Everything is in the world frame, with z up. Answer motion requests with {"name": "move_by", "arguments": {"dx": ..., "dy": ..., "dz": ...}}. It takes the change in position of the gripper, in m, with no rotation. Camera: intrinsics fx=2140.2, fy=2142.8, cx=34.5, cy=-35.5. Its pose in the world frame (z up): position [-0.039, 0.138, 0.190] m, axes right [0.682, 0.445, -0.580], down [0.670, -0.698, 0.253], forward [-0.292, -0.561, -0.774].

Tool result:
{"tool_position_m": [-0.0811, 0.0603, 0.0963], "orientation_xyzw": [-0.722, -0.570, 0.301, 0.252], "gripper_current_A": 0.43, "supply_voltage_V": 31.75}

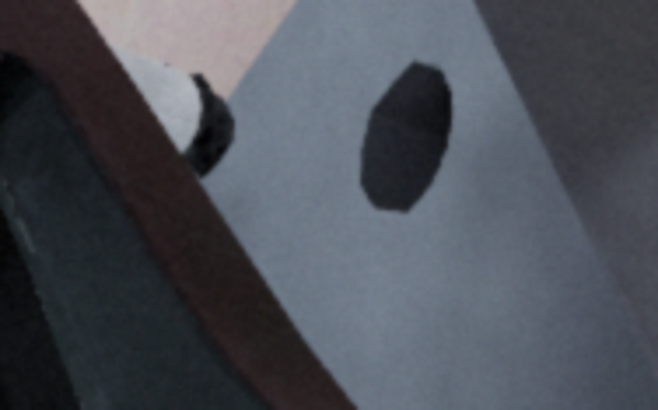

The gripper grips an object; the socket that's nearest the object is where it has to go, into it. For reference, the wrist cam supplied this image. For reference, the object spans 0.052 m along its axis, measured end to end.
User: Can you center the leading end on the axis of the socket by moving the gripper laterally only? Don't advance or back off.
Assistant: {"name": "move_by", "arguments": {"dx": -0.0037, "dy": 0.0014, "dz": -0.0037}}

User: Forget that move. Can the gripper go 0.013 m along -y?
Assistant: {"name": "move_by", "arguments": {"dx": 0.0000, "dy": -0.0130, "dz": 0.0000}}
